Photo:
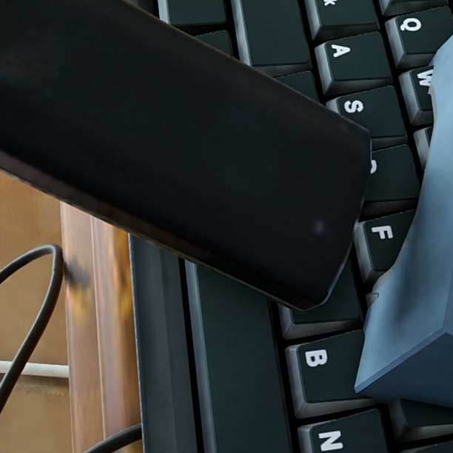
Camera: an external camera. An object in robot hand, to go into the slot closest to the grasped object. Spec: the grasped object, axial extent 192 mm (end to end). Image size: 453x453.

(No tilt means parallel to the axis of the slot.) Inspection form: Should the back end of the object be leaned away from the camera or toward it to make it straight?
The back end should be leaned 3° away from the camera.
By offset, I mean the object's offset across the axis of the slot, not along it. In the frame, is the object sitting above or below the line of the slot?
Below
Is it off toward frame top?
No
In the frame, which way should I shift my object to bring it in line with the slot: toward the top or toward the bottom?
top
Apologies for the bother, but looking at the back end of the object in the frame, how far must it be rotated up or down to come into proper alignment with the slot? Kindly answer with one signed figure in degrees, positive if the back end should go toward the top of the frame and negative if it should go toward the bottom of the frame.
-2°
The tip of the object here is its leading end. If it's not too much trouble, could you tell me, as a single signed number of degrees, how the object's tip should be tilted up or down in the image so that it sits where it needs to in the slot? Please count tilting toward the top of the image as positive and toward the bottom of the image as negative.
+2°
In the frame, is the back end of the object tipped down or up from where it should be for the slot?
up
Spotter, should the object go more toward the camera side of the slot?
No
